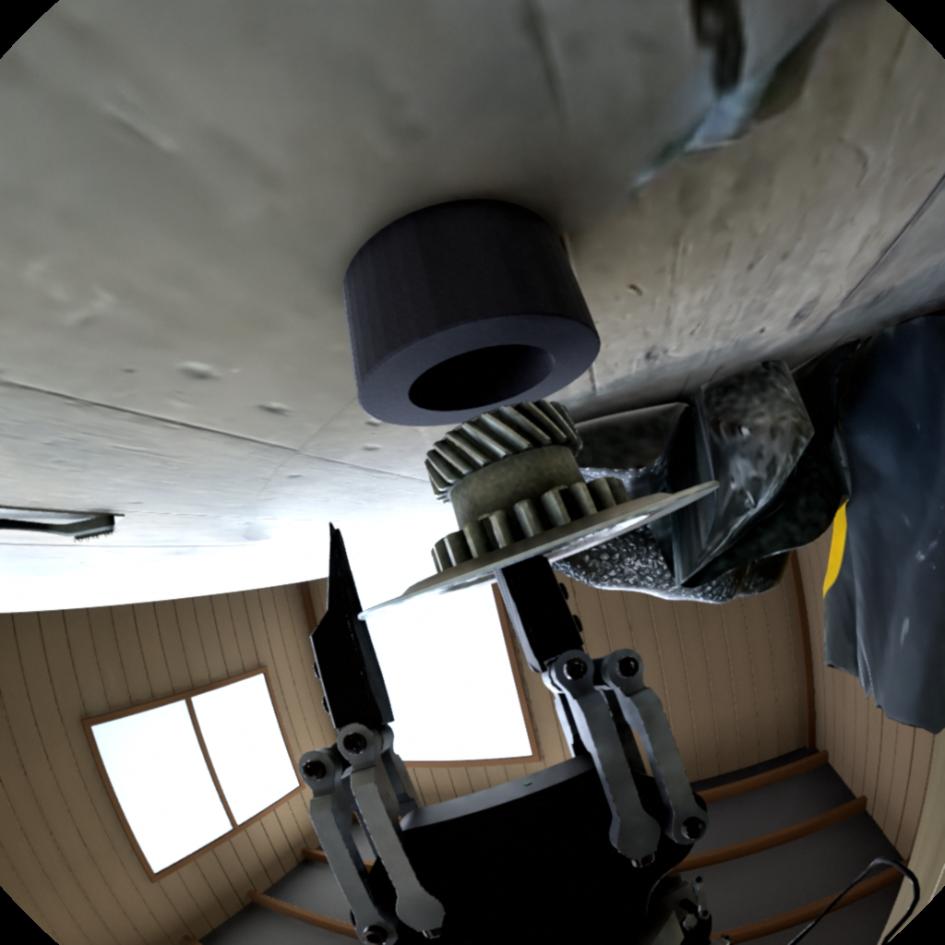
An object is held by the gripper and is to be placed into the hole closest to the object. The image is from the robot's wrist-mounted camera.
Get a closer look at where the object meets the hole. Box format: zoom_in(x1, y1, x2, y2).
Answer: zoom_in(330, 330, 640, 640)
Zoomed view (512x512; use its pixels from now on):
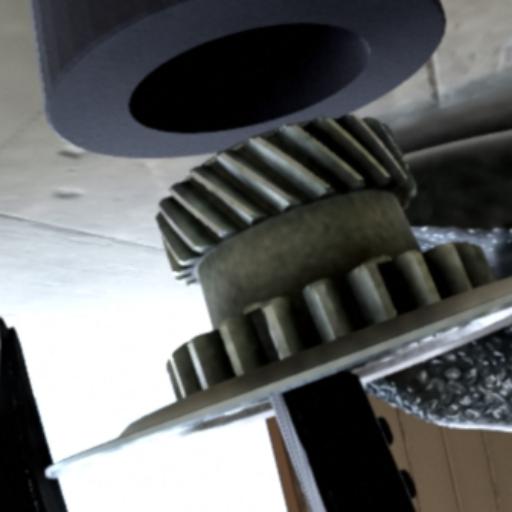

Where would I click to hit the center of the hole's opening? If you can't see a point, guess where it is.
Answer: [250, 85]

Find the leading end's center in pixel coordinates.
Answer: [272, 172]

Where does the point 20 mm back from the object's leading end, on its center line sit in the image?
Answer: [309, 269]

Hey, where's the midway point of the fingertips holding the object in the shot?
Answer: [114, 284]

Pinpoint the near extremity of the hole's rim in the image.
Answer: [236, 32]

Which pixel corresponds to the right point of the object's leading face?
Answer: [385, 131]

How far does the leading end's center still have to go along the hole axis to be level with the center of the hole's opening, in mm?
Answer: 18 mm

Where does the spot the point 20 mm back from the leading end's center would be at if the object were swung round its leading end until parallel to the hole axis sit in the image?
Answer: [298, 274]

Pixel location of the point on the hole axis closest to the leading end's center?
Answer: [273, 171]

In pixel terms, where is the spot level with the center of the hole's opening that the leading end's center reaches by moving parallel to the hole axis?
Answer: [250, 85]

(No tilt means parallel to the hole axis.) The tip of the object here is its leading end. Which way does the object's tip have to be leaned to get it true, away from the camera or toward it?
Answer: Toward

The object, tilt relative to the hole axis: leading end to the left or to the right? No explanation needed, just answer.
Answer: Left

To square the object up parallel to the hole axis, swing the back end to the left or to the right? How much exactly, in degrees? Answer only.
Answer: 6.1° left
